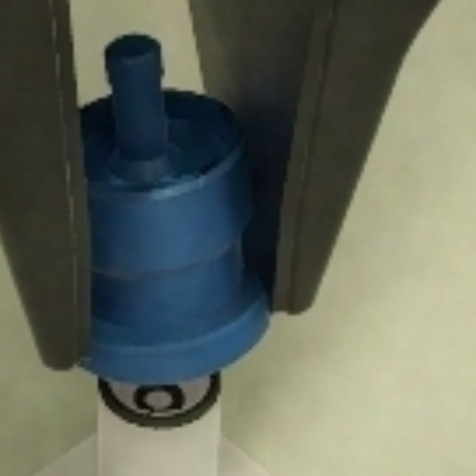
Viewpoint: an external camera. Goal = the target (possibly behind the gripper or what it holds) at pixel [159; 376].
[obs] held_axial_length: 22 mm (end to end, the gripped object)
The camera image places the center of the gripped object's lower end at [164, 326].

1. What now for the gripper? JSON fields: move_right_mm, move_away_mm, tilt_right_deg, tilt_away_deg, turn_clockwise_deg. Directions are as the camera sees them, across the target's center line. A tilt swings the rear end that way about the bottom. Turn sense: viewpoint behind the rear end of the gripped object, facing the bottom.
{"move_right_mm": -0.3, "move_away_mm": -1.8, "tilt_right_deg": 7, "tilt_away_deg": -13, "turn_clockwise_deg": 0}
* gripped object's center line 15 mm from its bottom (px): [142, 140]
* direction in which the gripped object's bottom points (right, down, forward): [0.10, 0.80, 0.59]
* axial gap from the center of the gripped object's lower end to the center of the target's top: 3 mm
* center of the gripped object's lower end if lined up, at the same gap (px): [160, 346]
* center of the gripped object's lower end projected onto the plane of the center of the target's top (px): [164, 356]
